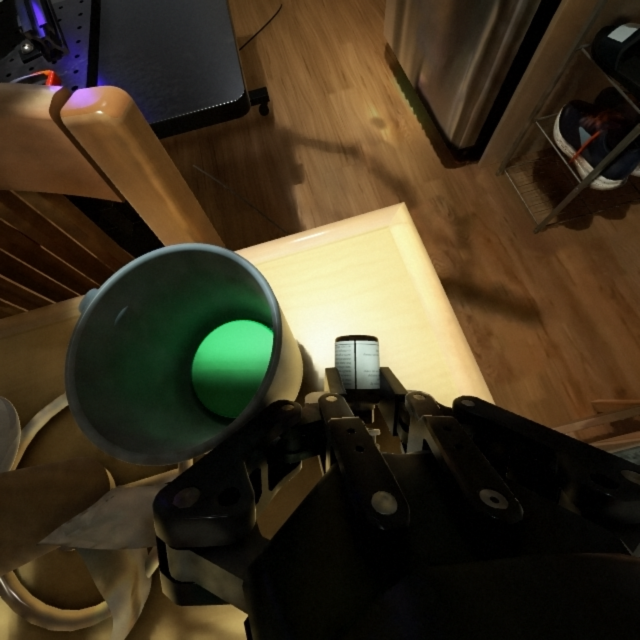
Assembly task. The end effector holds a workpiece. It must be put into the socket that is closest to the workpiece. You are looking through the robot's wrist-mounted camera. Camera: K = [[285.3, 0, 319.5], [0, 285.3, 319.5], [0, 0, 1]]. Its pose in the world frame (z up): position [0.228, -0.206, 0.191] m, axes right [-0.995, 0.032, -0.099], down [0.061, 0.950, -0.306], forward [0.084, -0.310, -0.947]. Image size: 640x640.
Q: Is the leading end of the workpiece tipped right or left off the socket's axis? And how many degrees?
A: 1° left
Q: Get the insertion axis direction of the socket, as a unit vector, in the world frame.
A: [0.04, 1.00, 0.01]
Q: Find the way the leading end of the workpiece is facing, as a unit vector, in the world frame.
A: [0.05, 0.99, -0.13]
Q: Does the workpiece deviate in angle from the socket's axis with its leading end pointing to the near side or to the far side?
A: far side
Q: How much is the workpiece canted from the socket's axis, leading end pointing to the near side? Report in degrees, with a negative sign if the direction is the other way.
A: -8
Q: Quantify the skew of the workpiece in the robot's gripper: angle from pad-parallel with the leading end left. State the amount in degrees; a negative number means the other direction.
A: 1
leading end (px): (357, 421)
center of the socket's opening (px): (358, 429)
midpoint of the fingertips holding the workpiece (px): (356, 382)
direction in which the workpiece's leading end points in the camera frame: [0.00, 0.98, -0.18]
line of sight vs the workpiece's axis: 81°
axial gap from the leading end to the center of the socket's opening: 4 mm
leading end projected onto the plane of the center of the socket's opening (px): (358, 429)
